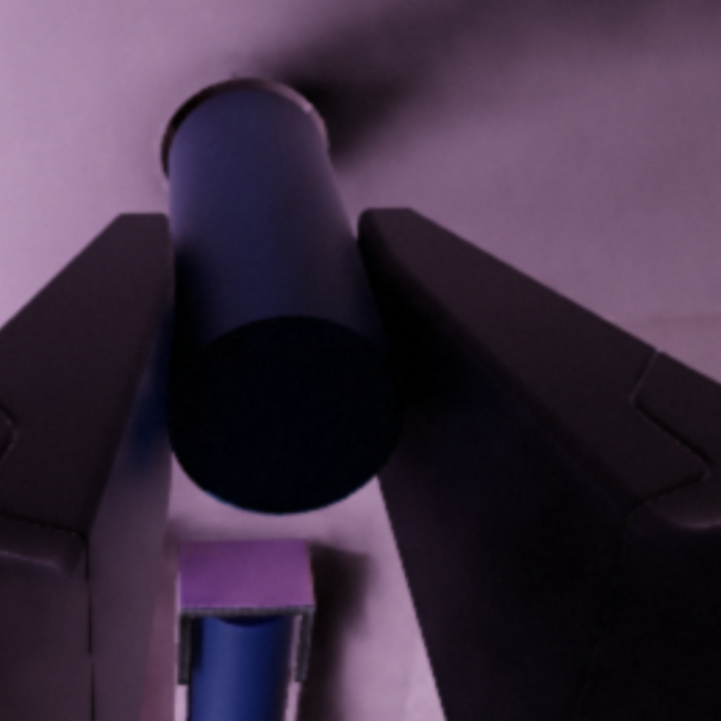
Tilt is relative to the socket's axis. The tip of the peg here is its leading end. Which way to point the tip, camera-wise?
Toward the camera.
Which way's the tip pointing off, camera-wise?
Away from the camera.
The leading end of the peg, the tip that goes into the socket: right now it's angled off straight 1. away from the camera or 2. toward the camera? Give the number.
1
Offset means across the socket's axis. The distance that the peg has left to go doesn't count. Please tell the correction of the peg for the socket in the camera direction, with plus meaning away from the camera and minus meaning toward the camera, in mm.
+1.6 mm
